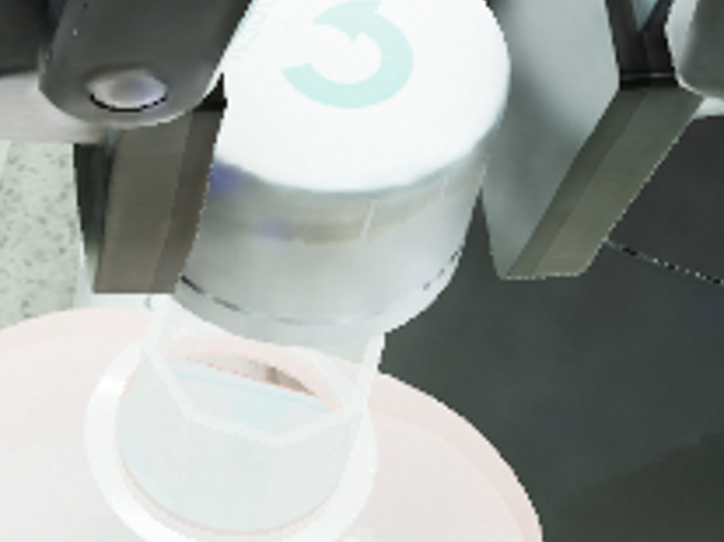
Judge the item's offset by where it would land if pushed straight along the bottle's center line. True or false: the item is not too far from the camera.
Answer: True
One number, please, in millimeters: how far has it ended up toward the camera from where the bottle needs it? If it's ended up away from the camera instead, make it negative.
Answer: +2 mm
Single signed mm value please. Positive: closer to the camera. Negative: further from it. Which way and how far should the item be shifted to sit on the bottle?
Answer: -2
